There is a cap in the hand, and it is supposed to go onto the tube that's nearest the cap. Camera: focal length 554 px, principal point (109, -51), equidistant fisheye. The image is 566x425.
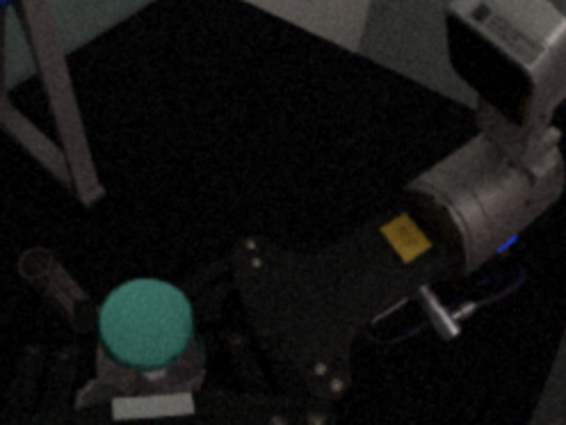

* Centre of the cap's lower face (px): (145, 328)
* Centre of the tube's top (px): (171, 355)
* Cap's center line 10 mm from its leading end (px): (145, 323)
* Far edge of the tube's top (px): (176, 324)
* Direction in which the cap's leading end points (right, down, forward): [0.03, 0.76, 0.65]

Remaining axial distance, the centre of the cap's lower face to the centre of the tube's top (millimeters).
Hard to tell at this size: probably 2 to 27 mm. A closer look would settle it.
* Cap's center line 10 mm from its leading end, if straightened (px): (145, 318)
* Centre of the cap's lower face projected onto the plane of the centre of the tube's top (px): (143, 346)

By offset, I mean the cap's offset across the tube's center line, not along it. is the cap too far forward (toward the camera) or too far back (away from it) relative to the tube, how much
too far back, 2.7 mm

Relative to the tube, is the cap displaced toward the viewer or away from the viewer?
Away from the viewer

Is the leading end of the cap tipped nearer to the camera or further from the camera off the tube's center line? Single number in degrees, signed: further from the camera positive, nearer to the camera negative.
10

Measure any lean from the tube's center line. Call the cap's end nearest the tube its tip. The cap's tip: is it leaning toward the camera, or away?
away
